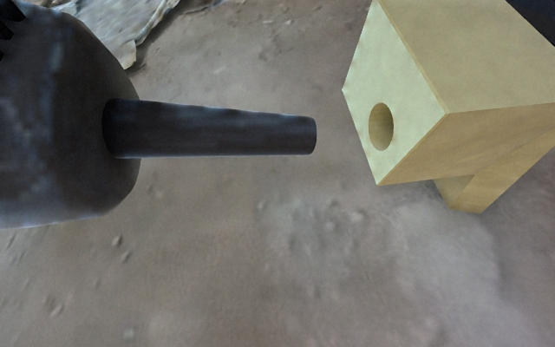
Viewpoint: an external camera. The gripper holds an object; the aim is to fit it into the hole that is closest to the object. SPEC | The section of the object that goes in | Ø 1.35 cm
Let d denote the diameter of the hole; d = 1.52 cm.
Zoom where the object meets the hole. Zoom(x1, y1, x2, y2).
zoom(180, 0, 440, 260)
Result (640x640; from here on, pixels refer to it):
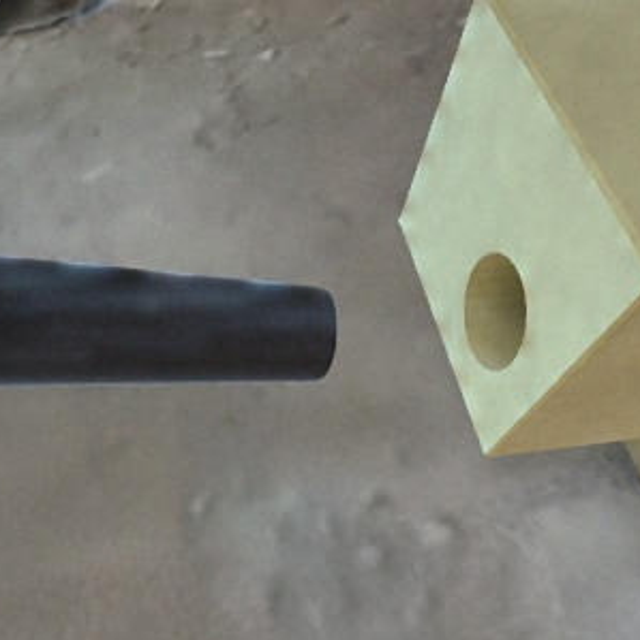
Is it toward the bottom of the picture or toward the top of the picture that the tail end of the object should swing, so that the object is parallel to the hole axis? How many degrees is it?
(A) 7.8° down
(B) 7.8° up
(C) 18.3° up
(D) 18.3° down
A
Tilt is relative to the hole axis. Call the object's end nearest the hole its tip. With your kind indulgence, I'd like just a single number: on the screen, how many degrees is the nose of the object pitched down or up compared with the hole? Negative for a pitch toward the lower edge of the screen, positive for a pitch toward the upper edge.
-7.8°
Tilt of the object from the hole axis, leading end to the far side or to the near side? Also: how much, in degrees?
Far side, 5.1°
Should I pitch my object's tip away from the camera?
No.
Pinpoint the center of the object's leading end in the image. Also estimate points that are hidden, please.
[323, 335]
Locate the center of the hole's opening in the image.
[492, 313]
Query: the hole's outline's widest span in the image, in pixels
119 px
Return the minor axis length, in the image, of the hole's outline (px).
63 px
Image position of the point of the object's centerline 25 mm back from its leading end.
[120, 327]
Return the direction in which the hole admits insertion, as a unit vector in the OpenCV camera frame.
[0.99, -0.11, 0.08]
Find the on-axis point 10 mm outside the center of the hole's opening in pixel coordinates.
[417, 320]
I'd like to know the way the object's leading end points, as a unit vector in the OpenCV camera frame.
[0.98, 0.01, 0.18]
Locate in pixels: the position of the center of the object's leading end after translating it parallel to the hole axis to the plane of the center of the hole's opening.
[494, 317]
